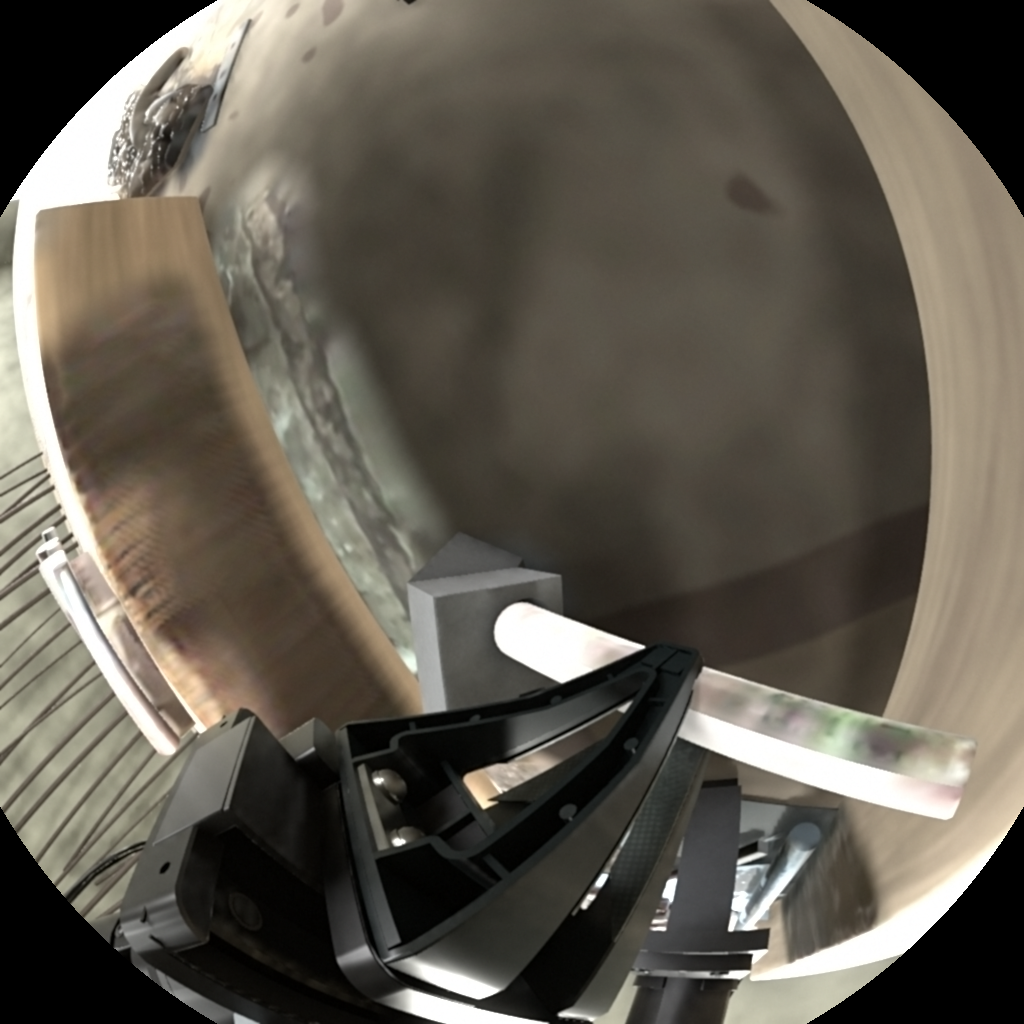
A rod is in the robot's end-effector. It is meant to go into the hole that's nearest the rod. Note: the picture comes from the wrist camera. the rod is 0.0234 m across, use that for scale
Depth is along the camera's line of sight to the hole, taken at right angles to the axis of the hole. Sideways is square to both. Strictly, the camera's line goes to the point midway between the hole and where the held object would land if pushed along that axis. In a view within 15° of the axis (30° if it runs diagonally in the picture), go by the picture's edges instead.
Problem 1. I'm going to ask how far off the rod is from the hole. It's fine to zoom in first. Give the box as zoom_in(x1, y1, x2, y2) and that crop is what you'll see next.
zoom_in(460, 520, 670, 730)
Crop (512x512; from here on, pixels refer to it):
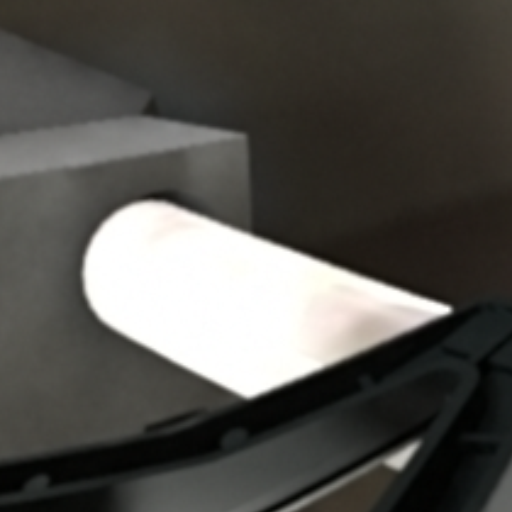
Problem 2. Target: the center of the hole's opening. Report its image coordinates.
[166, 261]
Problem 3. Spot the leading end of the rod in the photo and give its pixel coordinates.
[145, 267]
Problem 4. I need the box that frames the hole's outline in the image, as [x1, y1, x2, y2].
[100, 189, 227, 331]
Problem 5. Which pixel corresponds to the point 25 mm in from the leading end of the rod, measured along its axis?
[216, 300]
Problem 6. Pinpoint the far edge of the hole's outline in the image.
[220, 284]
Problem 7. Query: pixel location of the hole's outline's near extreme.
[107, 236]
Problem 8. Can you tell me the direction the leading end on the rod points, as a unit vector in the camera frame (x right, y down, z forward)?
[-0.41, 0.06, 0.91]
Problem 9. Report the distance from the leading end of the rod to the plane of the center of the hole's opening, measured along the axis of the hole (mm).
3
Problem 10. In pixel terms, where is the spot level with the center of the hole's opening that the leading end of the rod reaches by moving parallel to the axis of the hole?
[136, 264]
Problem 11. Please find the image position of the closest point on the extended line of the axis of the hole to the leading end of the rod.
[175, 265]
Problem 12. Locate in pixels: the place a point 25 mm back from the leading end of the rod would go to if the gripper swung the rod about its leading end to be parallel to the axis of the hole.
[228, 303]
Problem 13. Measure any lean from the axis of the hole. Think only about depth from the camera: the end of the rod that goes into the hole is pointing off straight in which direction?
Away from the camera
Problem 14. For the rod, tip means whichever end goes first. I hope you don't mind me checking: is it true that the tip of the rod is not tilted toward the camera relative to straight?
Yes
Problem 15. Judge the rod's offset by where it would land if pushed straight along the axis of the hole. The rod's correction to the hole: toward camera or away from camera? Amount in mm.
Away from camera, 6 mm.
